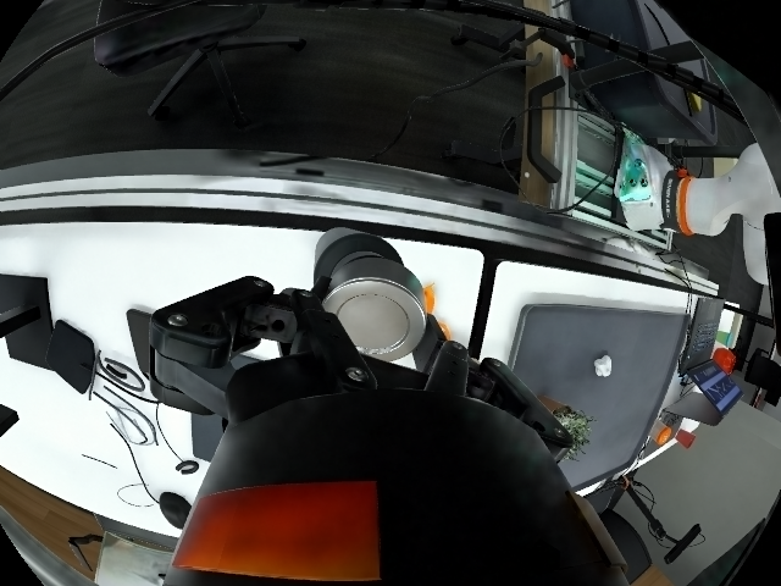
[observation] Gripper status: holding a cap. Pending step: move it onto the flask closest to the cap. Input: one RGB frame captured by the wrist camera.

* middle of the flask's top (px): (369, 293)
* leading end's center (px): (375, 301)
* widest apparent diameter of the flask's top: 76 px
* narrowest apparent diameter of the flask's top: 73 px
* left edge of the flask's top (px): (330, 295)
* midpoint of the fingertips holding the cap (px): (372, 308)
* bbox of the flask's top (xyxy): [331, 254, 406, 329]
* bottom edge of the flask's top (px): (370, 329)
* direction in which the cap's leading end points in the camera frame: [0.04, -0.54, 0.84]
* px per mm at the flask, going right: 1.6
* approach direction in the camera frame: [-0.23, -0.22, 0.95]
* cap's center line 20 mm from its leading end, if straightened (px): (382, 311)
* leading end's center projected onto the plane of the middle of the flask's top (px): (369, 292)

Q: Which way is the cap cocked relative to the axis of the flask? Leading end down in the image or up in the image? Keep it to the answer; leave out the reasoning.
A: up

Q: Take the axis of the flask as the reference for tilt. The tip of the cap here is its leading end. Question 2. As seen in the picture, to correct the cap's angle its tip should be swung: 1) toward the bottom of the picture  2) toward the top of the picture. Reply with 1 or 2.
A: 1

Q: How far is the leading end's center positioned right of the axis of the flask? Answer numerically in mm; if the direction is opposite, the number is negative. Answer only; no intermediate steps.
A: -0.2

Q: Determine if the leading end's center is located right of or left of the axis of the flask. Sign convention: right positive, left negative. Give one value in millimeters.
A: -0.2
